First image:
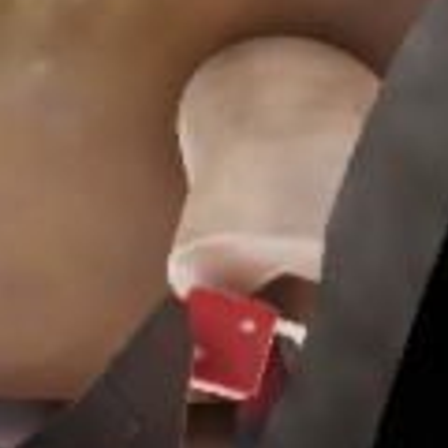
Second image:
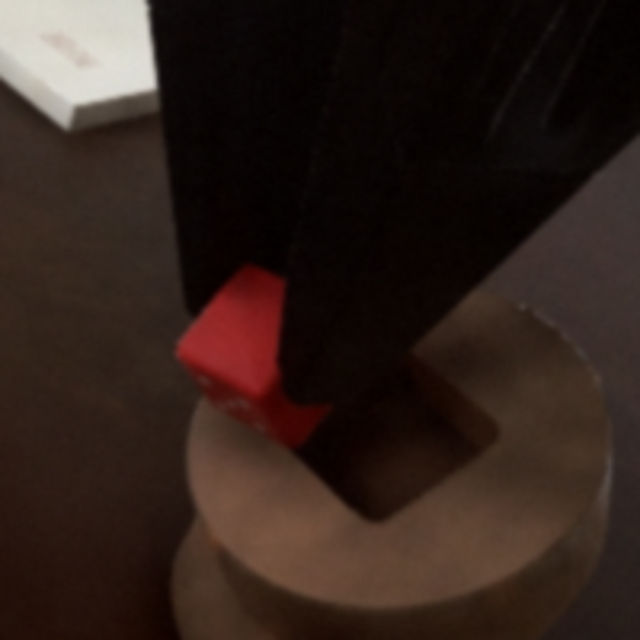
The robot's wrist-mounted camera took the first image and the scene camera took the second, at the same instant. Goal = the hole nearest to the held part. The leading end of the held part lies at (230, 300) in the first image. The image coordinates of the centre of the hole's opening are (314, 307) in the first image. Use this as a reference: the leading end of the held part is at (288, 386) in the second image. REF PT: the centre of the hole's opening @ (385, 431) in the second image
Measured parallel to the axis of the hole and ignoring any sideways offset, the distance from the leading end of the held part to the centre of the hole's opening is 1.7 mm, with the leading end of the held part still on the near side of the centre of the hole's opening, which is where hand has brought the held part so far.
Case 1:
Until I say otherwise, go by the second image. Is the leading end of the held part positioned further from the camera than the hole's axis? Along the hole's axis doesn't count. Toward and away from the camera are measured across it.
yes
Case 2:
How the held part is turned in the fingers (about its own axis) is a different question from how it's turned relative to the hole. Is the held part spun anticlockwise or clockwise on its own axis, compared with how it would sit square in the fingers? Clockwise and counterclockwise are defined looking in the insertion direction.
anticlockwise
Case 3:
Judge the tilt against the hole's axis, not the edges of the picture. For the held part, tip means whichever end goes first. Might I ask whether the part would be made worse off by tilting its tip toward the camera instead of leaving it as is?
No
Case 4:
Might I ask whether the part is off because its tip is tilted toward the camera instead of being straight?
No
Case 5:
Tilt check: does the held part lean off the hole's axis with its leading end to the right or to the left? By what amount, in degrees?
9.1° right
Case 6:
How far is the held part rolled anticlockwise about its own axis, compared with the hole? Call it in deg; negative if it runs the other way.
12.3
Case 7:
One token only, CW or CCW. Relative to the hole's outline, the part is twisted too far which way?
CCW
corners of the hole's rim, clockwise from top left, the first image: (236, 303), (285, 270), (398, 310), (339, 339)
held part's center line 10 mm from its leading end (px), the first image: (212, 362)
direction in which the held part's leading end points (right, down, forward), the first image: [0.27, -0.88, 0.40]
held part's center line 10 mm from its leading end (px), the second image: (261, 344)
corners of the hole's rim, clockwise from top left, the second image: (269, 430), (396, 341), (511, 432), (373, 530)
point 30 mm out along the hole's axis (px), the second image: (352, 249)
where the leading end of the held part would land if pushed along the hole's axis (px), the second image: (290, 395)
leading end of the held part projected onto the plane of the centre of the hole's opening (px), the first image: (233, 290)
